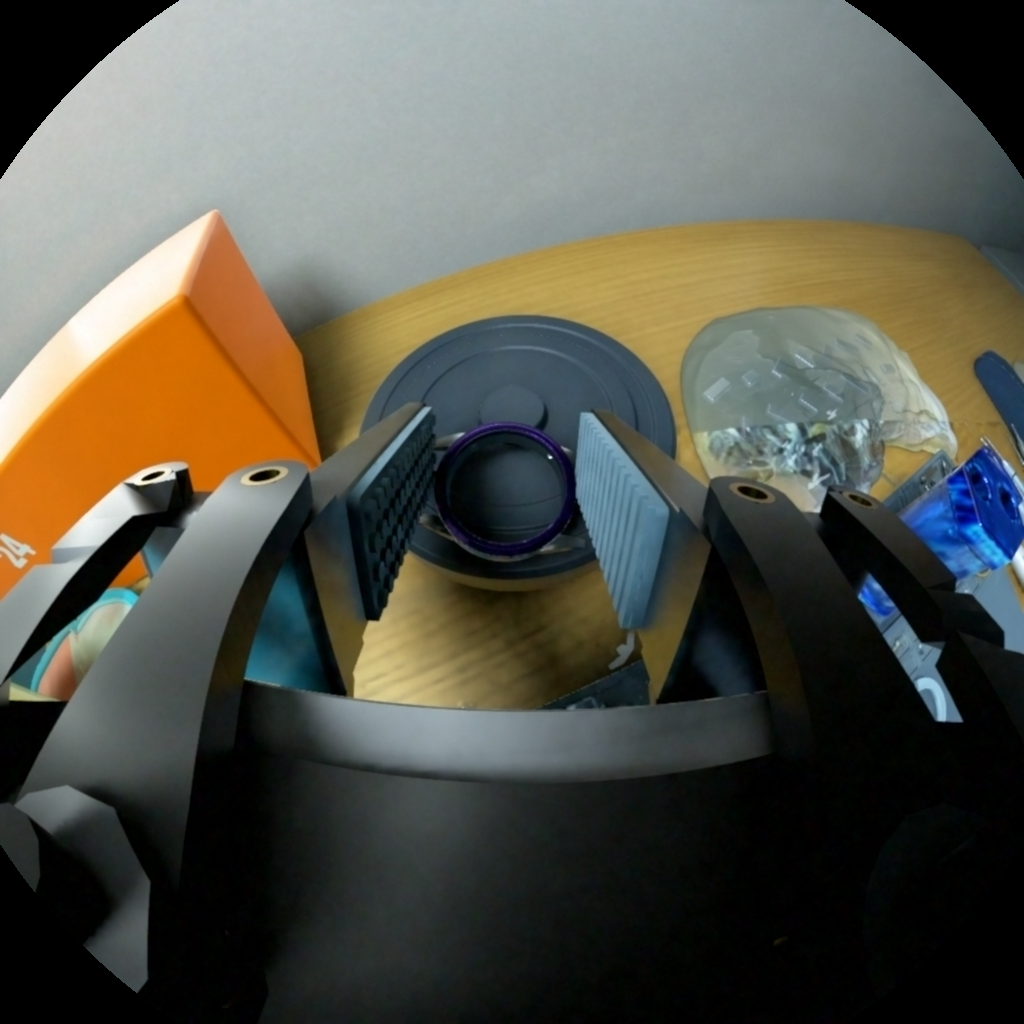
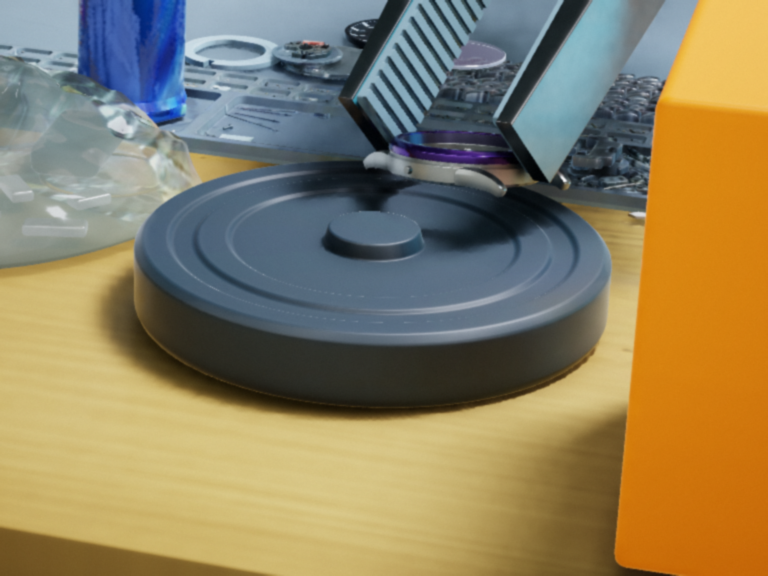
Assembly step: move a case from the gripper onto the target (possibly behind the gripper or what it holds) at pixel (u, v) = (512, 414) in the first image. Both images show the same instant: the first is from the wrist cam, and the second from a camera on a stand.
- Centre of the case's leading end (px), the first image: (505, 495)
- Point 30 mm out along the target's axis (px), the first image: (503, 350)
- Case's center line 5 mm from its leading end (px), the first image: (505, 489)
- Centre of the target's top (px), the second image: (373, 238)
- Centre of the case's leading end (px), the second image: (465, 179)
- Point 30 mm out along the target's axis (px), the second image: (378, 119)
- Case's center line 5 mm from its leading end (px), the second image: (466, 159)
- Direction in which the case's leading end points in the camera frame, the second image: [-0.05, 0.98, 0.20]
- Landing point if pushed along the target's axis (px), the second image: (463, 203)
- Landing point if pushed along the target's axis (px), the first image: (507, 504)

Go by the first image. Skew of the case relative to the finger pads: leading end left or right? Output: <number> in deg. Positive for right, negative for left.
0

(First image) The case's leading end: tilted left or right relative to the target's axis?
Left

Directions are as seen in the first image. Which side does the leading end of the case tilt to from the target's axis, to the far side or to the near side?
Far side

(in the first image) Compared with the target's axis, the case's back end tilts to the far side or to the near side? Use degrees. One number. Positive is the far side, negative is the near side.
-10

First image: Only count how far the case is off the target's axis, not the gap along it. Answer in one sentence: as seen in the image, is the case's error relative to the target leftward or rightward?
Its error is leftward.

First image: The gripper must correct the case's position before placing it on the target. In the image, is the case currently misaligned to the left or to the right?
To the left

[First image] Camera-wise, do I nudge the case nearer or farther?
farther

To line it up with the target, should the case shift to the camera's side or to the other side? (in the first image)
the other side
